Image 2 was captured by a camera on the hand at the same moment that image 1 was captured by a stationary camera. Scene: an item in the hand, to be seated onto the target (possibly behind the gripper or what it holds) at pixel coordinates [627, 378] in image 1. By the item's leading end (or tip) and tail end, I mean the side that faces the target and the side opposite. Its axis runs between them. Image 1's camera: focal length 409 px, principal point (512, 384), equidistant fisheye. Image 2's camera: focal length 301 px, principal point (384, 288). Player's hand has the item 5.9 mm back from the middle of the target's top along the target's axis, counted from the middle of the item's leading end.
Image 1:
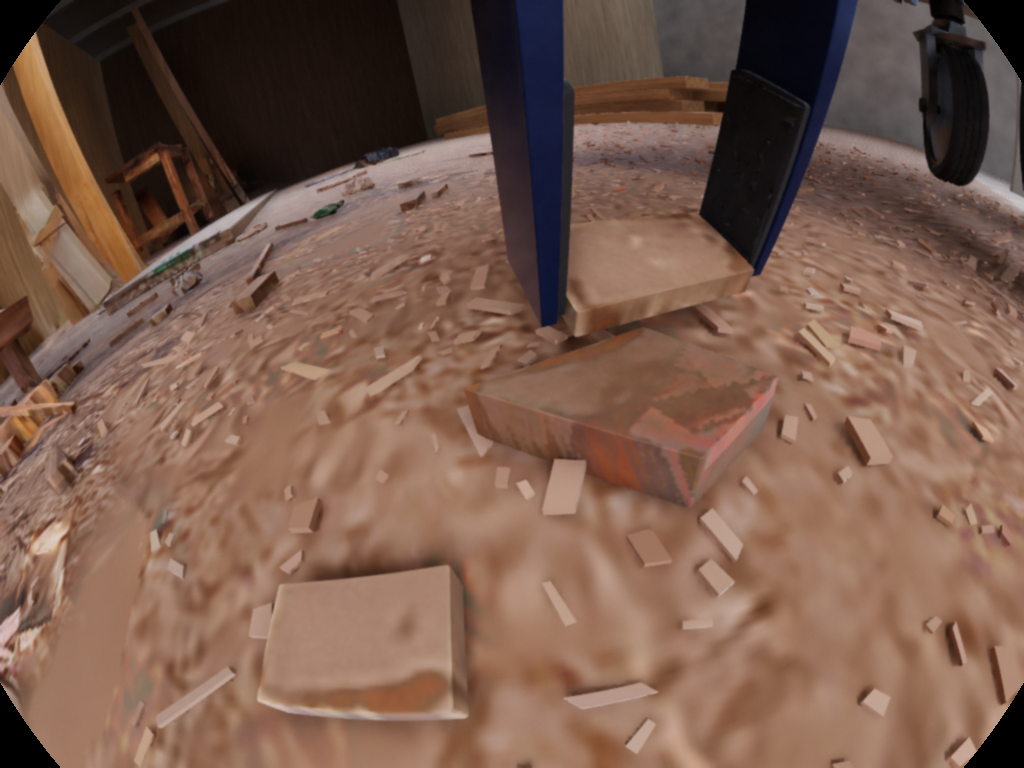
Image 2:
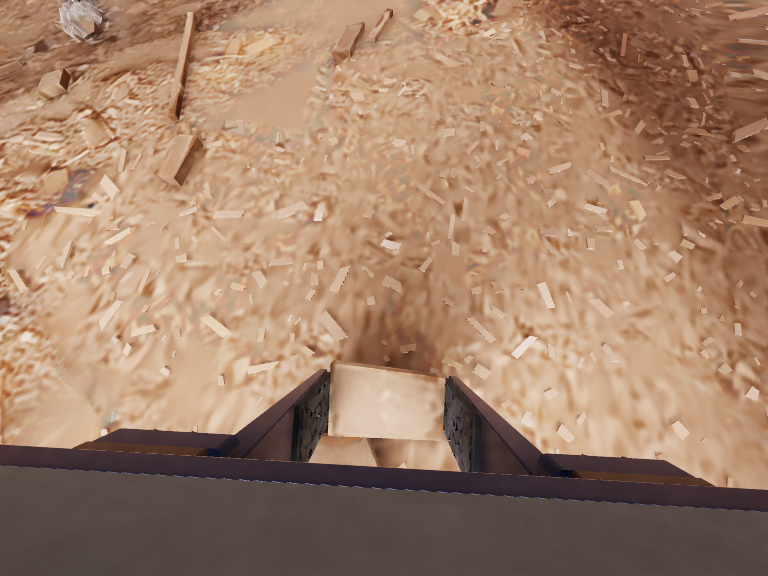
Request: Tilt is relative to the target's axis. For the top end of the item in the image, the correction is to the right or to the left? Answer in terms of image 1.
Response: left
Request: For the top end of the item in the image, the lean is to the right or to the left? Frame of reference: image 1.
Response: right
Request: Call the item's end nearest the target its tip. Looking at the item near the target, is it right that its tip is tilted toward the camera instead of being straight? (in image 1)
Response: No
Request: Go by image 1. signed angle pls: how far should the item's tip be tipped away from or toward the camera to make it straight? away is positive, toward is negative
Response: -15°
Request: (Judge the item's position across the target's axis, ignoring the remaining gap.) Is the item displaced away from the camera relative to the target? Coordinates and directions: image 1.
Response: Yes
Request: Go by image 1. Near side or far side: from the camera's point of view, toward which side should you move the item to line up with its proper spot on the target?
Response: Near side
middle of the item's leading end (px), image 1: (639, 270)
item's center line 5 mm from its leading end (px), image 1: (642, 255)
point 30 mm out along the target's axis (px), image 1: (622, 230)
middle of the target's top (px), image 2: (335, 470)
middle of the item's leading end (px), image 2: (386, 396)
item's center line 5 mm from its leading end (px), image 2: (386, 399)
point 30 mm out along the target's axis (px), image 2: (321, 484)
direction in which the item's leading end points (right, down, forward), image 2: [0.02, 0.07, 1.00]
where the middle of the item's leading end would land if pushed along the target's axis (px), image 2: (387, 396)
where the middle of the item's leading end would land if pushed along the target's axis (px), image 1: (639, 289)
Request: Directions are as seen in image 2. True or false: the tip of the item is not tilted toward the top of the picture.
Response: False
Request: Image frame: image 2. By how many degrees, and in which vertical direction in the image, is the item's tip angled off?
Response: 18° up
